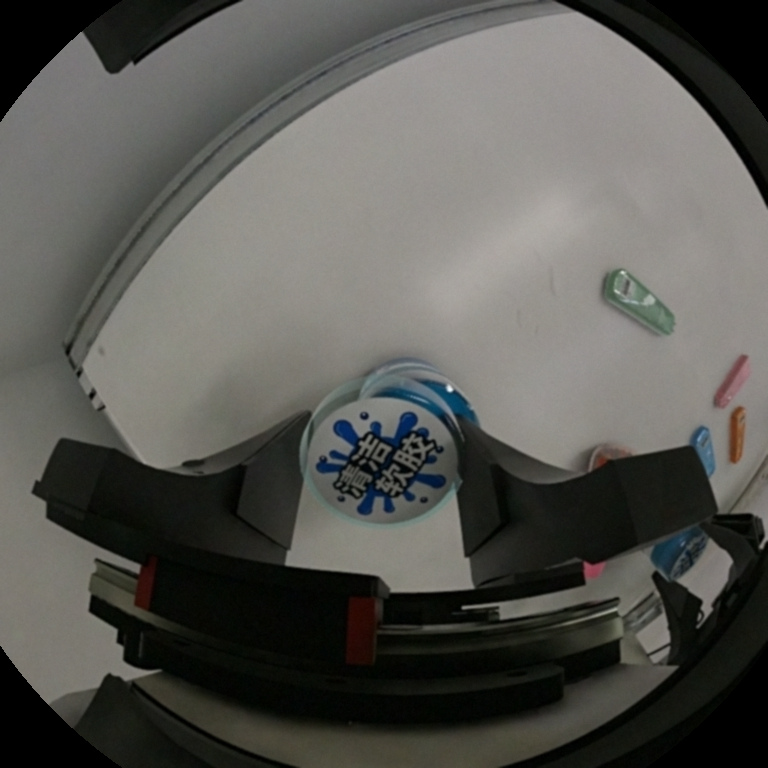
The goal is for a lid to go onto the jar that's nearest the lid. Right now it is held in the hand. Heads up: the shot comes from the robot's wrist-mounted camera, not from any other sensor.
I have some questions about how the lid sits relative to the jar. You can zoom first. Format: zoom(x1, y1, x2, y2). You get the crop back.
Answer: zoom(190, 260, 490, 560)
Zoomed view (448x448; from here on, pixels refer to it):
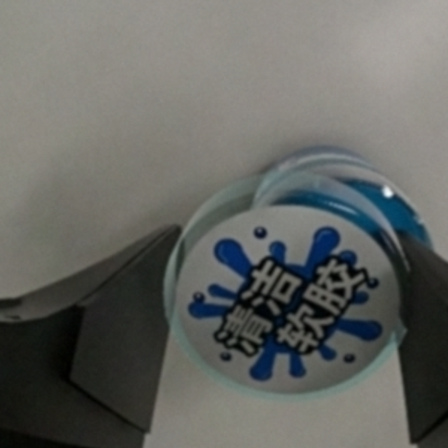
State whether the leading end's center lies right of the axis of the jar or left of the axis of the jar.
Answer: left
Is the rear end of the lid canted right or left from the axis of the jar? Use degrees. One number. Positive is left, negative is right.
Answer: 2
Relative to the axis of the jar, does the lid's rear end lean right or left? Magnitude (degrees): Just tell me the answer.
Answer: left, 2°
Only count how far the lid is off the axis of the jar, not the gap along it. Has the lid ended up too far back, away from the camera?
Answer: No
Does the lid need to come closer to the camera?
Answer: No.
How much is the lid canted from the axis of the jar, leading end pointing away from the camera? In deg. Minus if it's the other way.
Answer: -5
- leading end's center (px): [288, 282]
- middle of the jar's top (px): [340, 278]
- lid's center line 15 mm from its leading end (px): [287, 310]
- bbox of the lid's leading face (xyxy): [176, 170, 402, 370]
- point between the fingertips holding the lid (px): [290, 222]
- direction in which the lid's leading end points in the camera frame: [0.02, -0.30, 0.95]
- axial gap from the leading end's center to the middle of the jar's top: 12 mm
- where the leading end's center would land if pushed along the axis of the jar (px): [288, 266]
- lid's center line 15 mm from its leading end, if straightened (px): [288, 305]
